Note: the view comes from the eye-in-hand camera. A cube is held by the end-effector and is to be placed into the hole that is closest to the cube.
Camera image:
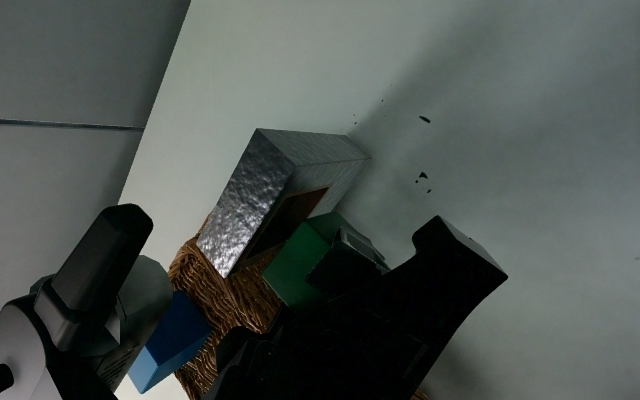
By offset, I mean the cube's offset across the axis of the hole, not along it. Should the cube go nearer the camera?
Yes
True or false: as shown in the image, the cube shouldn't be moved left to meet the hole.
True
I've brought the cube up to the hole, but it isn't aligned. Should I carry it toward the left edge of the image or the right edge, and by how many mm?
The right edge, 3.8 mm
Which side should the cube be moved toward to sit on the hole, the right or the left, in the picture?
right
